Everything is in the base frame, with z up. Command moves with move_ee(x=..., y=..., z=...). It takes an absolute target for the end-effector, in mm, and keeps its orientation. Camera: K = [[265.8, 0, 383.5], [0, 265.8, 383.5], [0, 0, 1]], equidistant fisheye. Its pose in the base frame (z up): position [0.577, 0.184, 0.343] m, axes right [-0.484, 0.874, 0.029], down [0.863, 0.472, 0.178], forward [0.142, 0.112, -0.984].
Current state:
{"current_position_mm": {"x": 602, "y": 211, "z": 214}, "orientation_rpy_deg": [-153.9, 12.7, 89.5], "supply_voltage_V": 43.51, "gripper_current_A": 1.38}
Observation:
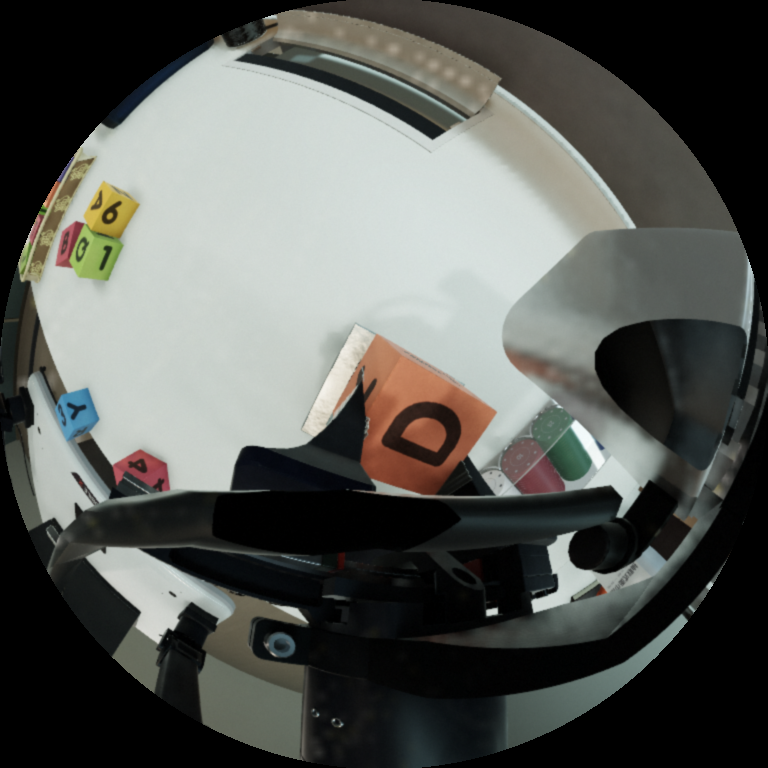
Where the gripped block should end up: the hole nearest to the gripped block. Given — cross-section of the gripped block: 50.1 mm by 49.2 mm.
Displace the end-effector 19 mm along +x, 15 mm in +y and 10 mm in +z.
move_ee(x=621, y=226, z=224)
